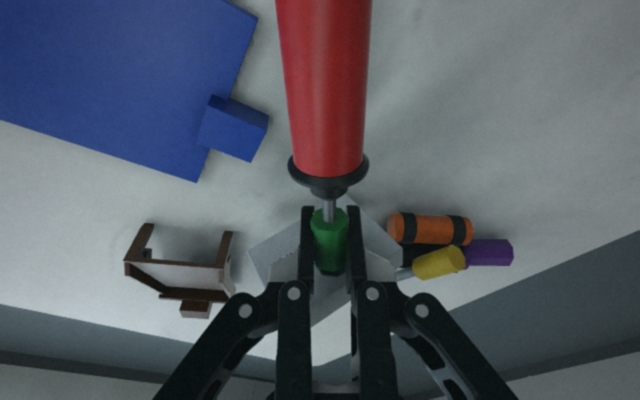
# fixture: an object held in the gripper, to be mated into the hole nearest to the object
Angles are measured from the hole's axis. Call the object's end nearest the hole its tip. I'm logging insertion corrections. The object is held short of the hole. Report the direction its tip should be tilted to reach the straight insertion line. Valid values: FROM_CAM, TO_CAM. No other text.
FROM_CAM

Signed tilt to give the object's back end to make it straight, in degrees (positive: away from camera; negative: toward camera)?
-3.5°

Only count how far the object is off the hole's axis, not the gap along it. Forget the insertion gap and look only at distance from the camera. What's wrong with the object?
Too close to the camera.

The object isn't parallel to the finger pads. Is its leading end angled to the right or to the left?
Right

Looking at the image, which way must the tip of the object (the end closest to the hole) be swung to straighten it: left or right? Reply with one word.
right

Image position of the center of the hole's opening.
(334, 259)

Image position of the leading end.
(330, 258)

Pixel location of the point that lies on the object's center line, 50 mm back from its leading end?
(328, 177)

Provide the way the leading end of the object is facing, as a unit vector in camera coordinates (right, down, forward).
[0.04, 0.76, 0.64]

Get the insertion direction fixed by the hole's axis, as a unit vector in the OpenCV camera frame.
[0.20, 0.68, 0.70]

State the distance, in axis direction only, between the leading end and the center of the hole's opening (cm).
1.64 cm

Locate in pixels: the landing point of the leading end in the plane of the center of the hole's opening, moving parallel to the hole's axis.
(336, 274)
